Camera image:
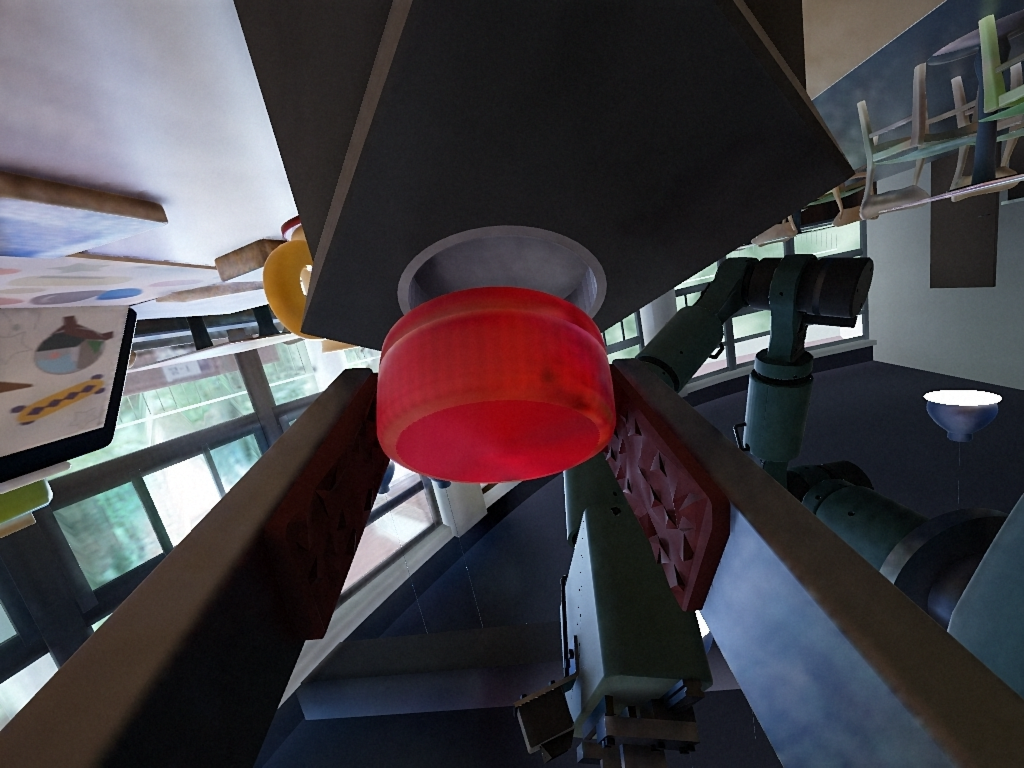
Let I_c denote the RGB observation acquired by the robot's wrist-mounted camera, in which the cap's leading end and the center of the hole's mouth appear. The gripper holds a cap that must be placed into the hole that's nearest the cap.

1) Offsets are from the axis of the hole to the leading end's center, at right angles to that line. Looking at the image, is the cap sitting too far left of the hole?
Yes
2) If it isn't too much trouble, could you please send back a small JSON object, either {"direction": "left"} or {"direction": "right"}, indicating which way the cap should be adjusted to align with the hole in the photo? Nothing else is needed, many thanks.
{"direction": "right"}
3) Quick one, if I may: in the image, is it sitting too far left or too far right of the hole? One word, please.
left
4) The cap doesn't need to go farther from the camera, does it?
Yes, it does.
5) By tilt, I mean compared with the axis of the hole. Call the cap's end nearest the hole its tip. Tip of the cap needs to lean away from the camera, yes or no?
No
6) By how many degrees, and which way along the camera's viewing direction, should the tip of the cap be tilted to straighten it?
8° toward the camera
